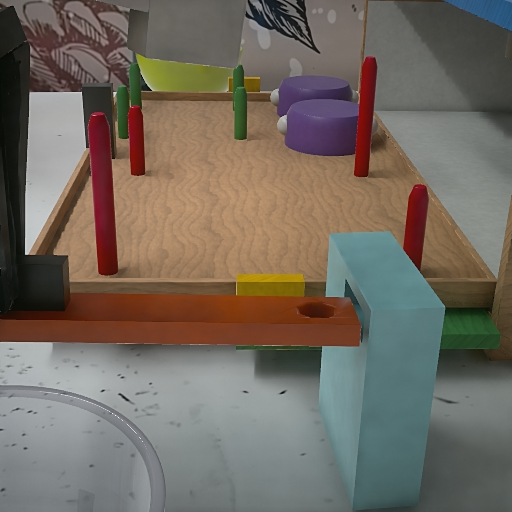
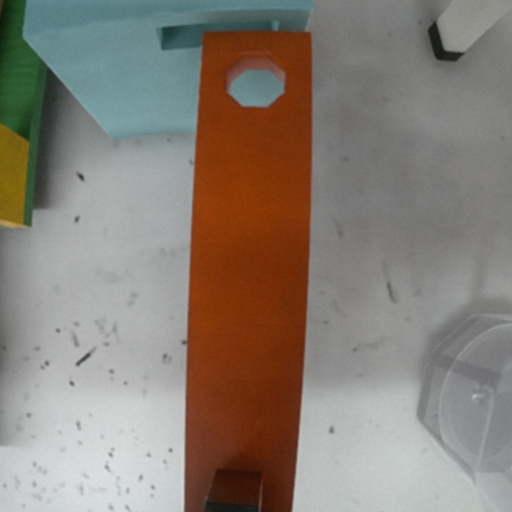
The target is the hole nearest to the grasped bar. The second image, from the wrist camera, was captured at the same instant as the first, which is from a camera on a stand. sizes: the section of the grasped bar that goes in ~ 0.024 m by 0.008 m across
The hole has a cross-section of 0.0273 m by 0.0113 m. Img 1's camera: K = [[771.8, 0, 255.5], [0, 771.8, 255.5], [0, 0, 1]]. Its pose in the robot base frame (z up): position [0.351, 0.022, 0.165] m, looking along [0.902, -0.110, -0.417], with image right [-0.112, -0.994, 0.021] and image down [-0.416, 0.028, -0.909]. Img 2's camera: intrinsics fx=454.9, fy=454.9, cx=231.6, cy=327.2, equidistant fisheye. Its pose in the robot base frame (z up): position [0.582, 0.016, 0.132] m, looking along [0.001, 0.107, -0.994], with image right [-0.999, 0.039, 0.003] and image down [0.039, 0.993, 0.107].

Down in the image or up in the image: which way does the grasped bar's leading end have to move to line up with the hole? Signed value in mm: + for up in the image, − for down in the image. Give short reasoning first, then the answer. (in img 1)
Leading end at (354, 321), hole at (353, 309)
Gap along the axis ≈ 1.8 mm
Pushed straight in, it lands at (360, 320)
Its miss has a component of 11.4 px down in the image
Scale that way ≈ 2.92 px/mm
Offset = 11.4 / 2.92 = 3.9 mm
So: 3.9
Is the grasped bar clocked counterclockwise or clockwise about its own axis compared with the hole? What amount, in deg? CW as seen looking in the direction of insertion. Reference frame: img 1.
Counterclockwise, 6°
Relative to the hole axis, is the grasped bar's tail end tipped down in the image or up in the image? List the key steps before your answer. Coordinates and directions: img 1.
Leading end at (354, 321)
50 mm back along its center line: (206, 318)
If it were straight, that would be at (207, 328)
The difference has a component of 9.1 px up in the image
At about 3.02 px/mm, that's 9.1 / 3.02 = 3.0 mm
Its tail end leans asin(3.0 / 50) = 3° that way, so its leading end points down in the image
So: Up
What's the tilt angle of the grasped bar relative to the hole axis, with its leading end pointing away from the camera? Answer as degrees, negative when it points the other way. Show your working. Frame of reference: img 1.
If it were straight, the grasped bar would be seen about 76° from end-on
It's seen about 80° from end-on
Its tail end leans 80 - 76 = 4° away from the camera, so its leading end points towards the camera
So: -4
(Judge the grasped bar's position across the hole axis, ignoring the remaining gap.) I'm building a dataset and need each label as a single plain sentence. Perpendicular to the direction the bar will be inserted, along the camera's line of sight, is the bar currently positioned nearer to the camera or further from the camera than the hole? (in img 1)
It is positioned nearer to the camera.
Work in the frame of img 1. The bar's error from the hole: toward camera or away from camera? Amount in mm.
Toward camera, 8.1 mm.
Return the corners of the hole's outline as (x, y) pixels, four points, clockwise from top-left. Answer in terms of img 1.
(345, 278), (364, 314), (362, 343), (343, 305)
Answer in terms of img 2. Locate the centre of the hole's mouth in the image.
(217, 34)
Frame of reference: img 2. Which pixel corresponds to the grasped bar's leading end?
(257, 38)
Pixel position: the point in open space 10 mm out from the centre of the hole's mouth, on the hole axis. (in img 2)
(219, 71)
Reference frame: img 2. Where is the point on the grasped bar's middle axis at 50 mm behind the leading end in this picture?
(250, 251)
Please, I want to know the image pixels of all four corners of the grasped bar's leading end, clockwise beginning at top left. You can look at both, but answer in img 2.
(202, 30), (311, 31), (309, 48), (208, 47)
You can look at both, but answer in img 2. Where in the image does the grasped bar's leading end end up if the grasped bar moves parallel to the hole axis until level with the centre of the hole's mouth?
(257, 32)
